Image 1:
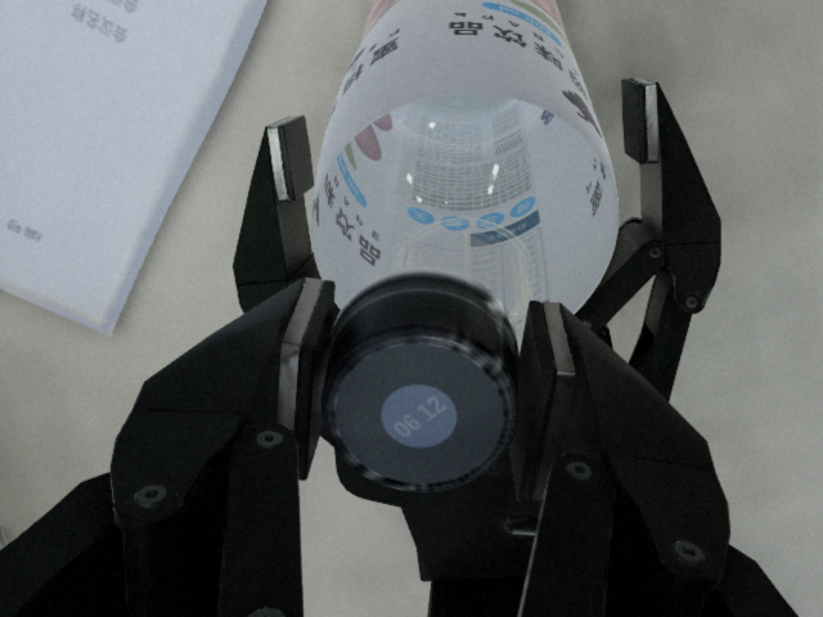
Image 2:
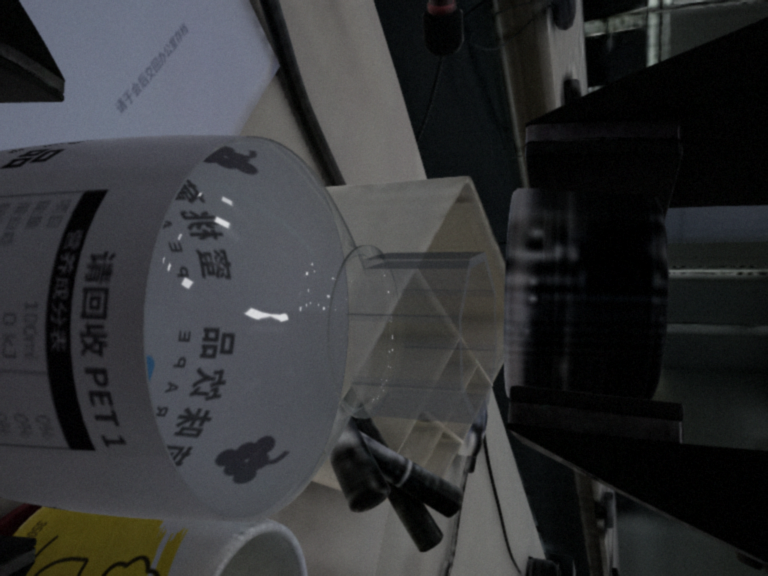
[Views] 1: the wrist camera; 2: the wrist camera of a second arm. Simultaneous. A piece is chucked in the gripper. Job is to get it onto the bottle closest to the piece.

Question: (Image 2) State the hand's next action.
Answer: Tilt the piece's rear end 6° closer to the camera, pivoting on its leading end. Move the piece 6 mm down in the image and 2 mm closer to the camera. Then push it straight on.
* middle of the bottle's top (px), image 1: (462, 339)
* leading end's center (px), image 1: (424, 350)
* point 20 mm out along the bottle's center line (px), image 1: (462, 414)
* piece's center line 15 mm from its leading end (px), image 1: (420, 398)
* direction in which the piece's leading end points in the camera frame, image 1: [0.05, -0.46, 0.89]
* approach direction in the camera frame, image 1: [0.05, -0.56, 0.83]
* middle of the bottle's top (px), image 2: (480, 335)
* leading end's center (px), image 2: (512, 294)
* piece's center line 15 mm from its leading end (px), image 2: (615, 297)
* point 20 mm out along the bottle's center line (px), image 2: (619, 339)
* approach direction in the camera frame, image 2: [-0.93, -0.01, 0.36]
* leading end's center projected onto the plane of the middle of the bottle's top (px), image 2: (483, 294)
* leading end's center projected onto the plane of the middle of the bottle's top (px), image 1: (425, 335)

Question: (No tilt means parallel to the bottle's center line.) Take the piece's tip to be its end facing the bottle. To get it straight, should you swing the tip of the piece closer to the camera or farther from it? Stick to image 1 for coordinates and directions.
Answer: closer

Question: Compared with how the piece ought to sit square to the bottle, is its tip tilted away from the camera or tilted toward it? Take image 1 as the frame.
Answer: Away from the camera
